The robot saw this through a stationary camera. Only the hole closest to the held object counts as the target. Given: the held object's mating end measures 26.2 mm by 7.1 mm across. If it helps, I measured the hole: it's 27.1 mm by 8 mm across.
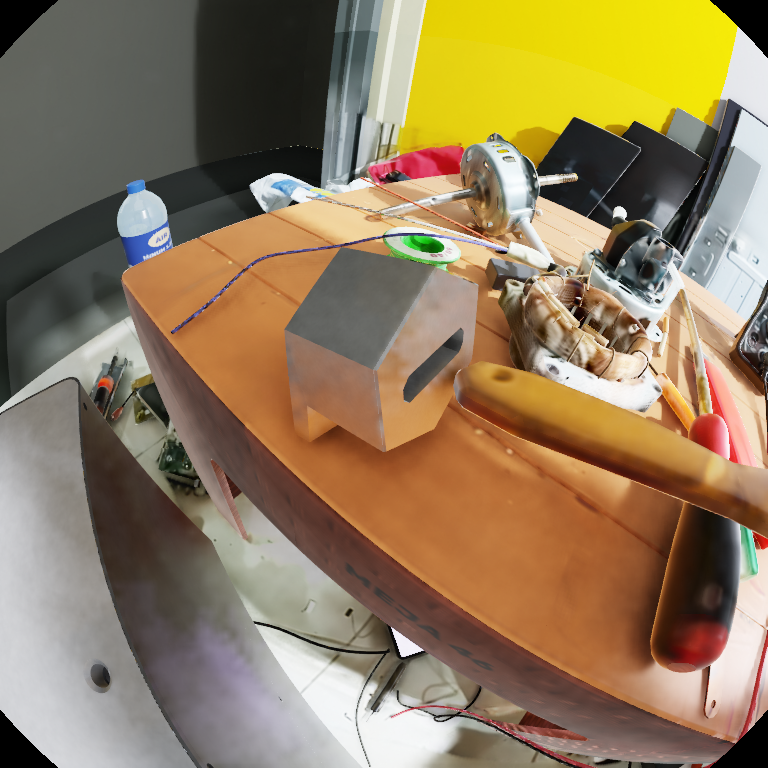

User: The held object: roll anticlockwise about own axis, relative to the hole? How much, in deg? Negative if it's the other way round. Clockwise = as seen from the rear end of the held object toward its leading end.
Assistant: -13
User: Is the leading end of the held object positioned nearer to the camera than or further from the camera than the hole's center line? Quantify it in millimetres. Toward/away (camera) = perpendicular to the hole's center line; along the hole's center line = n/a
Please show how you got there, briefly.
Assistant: Leading end at (458, 374), hole at (436, 362)
Gap along the axis ≈ 0.3 mm
Pushed straight in, it lands at (458, 373)
Its miss has a component of 23.8 px further from the camera
Scale that way ≈ 1.4 px/mm
Offset = 23.8 / 1.4 = 17.0 mm
So: Further, 17.0 mm
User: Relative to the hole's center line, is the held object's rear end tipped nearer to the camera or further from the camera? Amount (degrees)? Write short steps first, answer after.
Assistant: If it were straight, the held object would be seen about 70° from end-on
It's seen about 72° from end-on
Its rear end leans 72 - 70 = 2° further from the camera, so its leading end points nearer to the camera
So: Further, 2°
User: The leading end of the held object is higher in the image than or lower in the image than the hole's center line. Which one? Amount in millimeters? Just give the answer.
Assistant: Lower, 0.5 mm
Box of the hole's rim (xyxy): [403, 327, 463, 402]
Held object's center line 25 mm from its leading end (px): (540, 408)
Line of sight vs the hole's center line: 66°
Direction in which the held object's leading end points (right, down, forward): [-0.79, -0.36, 0.49]
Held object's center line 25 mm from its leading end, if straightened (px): (540, 408)
